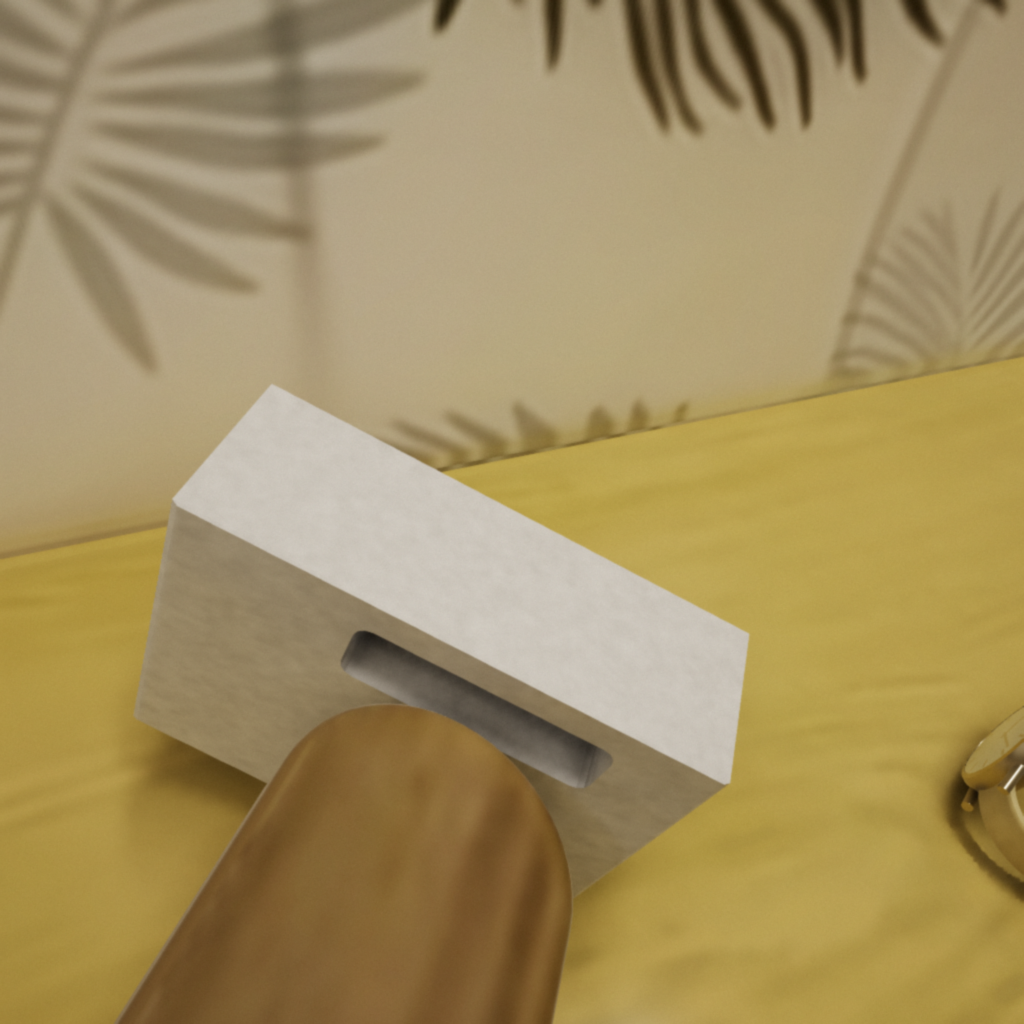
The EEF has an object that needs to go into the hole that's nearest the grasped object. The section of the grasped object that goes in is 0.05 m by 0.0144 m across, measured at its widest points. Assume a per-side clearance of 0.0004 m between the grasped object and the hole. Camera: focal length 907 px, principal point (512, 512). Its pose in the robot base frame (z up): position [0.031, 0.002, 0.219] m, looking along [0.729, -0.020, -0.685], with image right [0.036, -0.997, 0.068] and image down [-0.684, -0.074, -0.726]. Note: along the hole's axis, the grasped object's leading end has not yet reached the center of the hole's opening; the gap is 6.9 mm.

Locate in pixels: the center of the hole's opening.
(474, 712)
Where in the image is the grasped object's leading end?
(460, 750)
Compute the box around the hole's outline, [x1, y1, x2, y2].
[336, 625, 619, 792]
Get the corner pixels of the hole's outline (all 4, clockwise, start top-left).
(357, 625), (619, 758), (582, 792), (336, 668)
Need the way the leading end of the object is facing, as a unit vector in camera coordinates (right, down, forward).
[0.22, -0.45, 0.86]
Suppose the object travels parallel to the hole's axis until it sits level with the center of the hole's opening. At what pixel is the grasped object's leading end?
(472, 718)
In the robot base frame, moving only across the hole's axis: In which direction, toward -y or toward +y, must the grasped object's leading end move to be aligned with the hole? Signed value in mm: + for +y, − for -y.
-0.3
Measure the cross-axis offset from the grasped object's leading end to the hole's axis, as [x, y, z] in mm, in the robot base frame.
[-0.1, -0.3, 1.9]
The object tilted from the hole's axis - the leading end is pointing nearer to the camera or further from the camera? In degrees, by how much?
Further, 14°
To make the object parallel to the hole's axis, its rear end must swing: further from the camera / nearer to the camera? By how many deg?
Further, 14°
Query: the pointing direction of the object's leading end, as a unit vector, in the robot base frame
[0.95, -0.20, -0.25]
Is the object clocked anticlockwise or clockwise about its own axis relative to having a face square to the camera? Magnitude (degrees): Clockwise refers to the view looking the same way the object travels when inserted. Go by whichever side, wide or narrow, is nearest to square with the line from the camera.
Clockwise, 15°
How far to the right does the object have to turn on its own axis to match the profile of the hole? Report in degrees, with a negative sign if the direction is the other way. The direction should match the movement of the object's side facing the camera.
-6
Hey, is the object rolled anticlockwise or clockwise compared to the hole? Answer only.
Clockwise
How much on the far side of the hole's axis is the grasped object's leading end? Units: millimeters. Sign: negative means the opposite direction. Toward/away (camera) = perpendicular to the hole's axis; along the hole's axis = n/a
1.9
